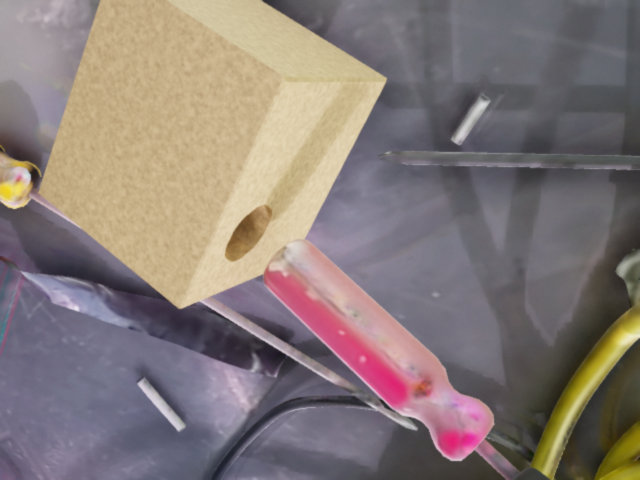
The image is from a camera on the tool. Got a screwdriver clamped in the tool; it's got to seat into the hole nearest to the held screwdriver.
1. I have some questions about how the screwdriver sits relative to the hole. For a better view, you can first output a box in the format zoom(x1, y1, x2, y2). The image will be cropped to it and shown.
zoom(90, 110, 460, 480)
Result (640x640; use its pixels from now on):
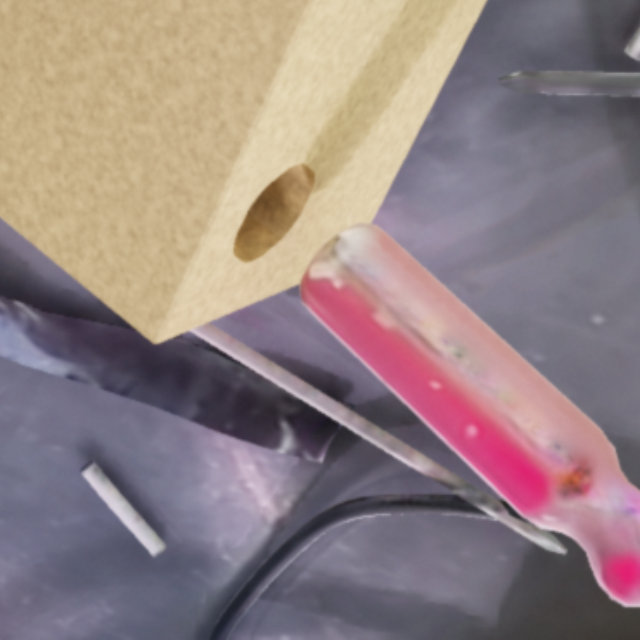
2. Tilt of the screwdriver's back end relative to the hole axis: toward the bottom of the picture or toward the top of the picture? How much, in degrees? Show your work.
Leading end at (325, 251)
50 mm back along its center line: (574, 485)
If it were straight, that would be at (598, 455)
The difference has a component of 37.5 px toward the bottom of the picture
At about 7.23 px/mm, that's 37.5 / 7.23 = 5.2 mm
Its back end leans asin(5.2 / 50) = 6° that way, so its leading end points toward the top of the picture
So: 6 deg down
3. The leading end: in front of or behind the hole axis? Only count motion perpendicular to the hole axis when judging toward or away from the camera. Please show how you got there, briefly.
Leading end at (325, 251), hole at (275, 213)
Gap along the axis ≈ 8.2 mm
Pushed straight in, it lands at (285, 220)
Its miss has a component of 12.4 px away from the viewer
Scale that way ≈ 2.49 px/mm
Offset = 12.4 / 2.49 = 5.0 mm
So: Behind
